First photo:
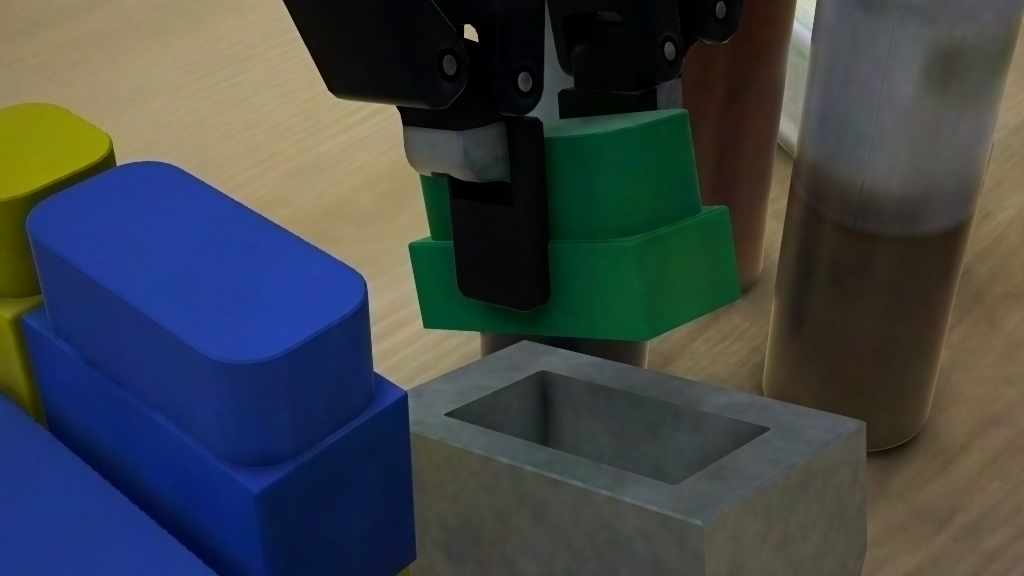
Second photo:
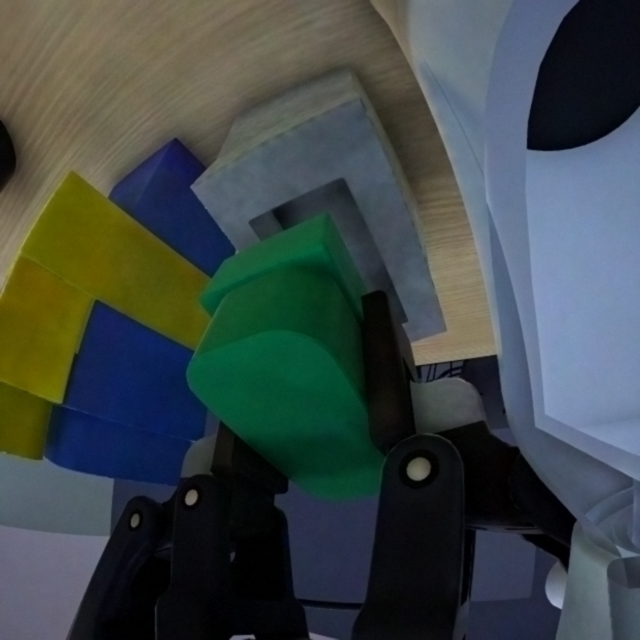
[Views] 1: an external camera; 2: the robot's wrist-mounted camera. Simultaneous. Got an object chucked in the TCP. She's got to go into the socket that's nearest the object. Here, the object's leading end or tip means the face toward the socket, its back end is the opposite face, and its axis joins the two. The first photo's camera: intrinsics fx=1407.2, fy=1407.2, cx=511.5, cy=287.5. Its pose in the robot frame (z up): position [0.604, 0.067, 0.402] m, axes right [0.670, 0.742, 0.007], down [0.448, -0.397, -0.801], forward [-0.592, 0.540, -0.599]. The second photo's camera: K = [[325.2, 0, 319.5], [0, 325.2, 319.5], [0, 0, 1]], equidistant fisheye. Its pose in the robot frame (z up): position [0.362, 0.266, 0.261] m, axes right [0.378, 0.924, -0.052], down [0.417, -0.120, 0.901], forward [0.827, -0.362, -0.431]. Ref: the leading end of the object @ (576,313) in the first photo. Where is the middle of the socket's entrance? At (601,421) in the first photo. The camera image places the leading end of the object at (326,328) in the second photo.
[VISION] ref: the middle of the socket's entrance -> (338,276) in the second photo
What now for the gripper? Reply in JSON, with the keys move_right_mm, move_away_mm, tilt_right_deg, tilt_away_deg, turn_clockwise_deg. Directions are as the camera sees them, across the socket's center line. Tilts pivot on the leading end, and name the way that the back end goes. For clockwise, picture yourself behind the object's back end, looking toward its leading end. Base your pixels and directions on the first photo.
{"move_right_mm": 3.7, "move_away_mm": 1.5, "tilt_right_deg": 5, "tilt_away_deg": -6, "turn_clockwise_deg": 0}
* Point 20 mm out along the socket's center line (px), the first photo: (595,333)
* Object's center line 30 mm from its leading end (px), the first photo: (552,171)
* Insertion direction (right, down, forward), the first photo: [0.08, 0.95, 0.29]
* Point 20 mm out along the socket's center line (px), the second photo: (340,316)
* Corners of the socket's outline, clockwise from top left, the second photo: (247,221), (343,176), (408,321), (334,345)
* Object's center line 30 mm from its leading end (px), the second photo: (319,412)
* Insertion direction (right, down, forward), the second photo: [0.02, -0.70, 0.72]
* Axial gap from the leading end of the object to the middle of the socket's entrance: 25 mm
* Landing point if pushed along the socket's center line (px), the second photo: (326,276)
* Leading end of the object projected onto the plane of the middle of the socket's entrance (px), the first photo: (584,425)
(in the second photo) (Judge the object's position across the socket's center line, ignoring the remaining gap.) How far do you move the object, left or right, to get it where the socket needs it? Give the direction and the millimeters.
4 mm right
